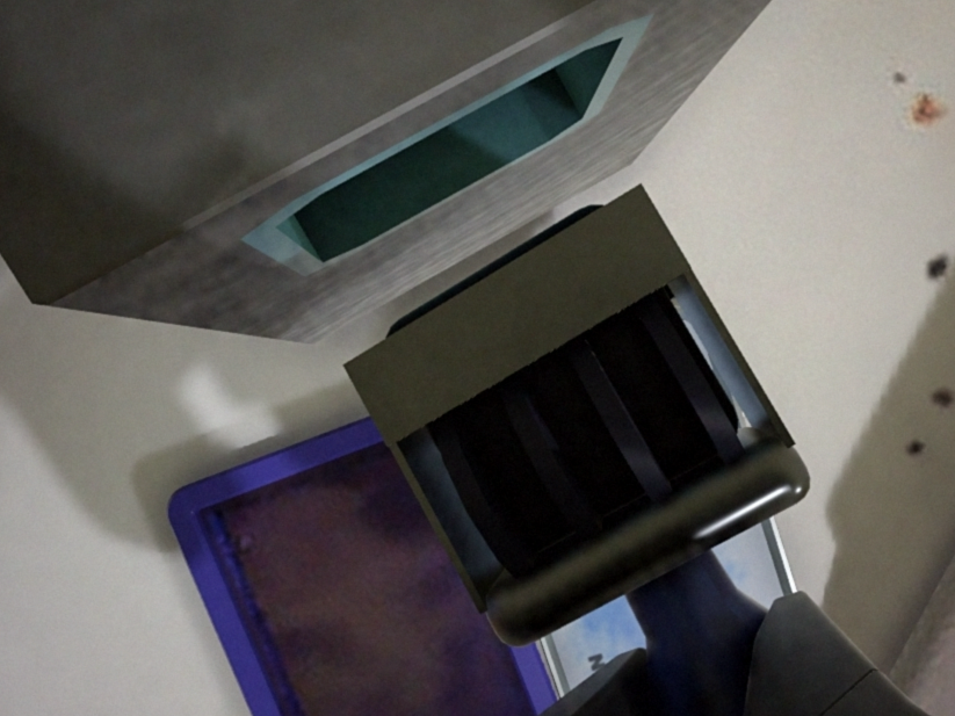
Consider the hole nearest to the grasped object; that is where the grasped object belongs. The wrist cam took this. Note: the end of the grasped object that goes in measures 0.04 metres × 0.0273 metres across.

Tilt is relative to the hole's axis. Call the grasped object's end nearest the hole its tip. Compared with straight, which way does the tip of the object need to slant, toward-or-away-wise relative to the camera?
Toward the camera
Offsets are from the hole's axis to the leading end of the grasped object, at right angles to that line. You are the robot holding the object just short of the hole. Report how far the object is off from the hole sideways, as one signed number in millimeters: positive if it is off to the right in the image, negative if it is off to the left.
-2.3 mm
